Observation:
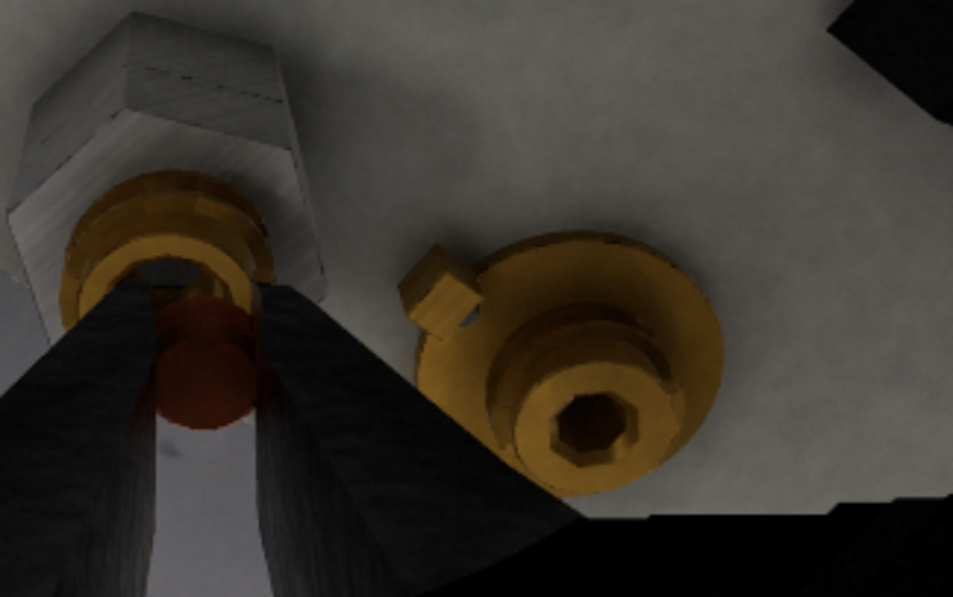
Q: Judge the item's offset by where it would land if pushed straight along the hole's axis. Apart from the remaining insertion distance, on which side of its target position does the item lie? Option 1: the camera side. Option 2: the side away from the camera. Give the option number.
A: 1
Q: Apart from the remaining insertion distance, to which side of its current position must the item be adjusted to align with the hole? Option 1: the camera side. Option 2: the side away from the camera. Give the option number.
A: 2
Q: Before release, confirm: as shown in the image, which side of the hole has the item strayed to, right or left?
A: Right
